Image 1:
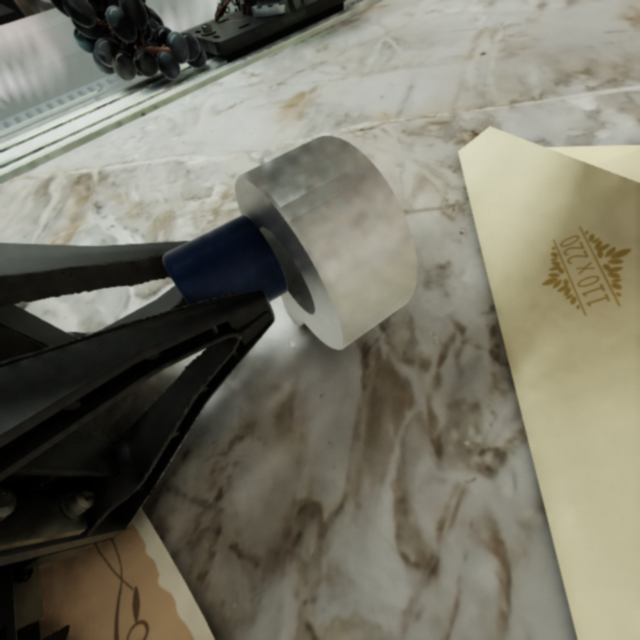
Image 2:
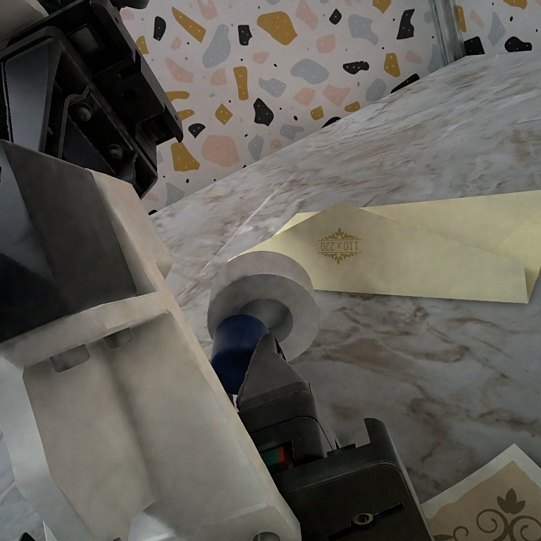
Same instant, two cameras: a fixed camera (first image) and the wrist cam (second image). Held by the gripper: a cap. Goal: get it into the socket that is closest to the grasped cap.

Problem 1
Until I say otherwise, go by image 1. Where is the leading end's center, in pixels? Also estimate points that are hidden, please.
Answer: x=264, y=255
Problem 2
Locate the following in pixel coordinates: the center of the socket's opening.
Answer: x=286, y=273
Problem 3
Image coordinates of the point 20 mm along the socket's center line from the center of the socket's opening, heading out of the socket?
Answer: x=223, y=311
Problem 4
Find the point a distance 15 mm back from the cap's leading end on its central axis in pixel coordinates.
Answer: x=221, y=279
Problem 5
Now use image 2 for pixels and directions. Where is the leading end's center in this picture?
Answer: x=241, y=337
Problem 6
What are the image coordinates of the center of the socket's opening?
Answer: x=263, y=323
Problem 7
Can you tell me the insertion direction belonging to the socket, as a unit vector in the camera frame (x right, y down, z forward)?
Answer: [-0.05, -0.46, 0.88]
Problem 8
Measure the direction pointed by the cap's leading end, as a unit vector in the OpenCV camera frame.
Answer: [-0.04, -0.44, 0.90]
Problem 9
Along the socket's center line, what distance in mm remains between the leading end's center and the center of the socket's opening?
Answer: 1 mm
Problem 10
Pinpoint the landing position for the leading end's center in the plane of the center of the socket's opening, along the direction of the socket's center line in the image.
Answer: x=241, y=336
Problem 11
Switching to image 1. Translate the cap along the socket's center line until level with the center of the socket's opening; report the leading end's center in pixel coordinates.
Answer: x=267, y=254
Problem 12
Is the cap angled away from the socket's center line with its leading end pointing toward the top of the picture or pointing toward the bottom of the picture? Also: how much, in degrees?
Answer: 1° down
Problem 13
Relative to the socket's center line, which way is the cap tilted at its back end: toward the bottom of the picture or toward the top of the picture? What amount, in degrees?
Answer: 1° up
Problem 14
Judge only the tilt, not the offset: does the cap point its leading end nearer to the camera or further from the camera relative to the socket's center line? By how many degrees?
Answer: 1° further
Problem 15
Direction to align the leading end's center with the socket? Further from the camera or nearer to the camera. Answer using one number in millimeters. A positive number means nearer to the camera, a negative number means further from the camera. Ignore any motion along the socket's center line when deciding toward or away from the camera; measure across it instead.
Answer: 10
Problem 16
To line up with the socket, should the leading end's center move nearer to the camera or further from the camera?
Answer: Nearer
